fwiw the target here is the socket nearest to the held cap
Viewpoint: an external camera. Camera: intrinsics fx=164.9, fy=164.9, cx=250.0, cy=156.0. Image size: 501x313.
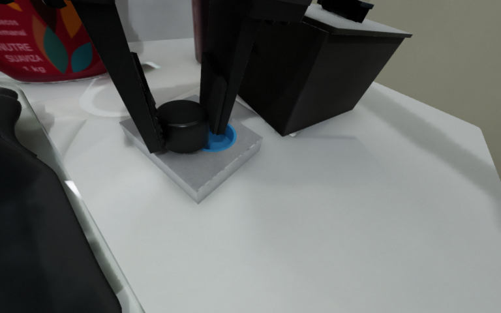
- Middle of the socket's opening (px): (212, 133)
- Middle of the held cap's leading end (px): (186, 138)
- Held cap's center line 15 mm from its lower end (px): (183, 121)
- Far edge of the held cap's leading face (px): (186, 124)
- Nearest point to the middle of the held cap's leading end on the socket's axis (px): (212, 131)
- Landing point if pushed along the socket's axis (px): (187, 140)
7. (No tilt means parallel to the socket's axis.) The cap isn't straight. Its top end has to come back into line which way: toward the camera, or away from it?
toward
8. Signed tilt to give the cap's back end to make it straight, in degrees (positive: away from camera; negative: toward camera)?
-3.1°
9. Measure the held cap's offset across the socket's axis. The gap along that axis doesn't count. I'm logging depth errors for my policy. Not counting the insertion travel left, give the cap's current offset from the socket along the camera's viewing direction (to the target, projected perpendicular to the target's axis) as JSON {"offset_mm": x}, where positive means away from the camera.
{"offset_mm": -7}
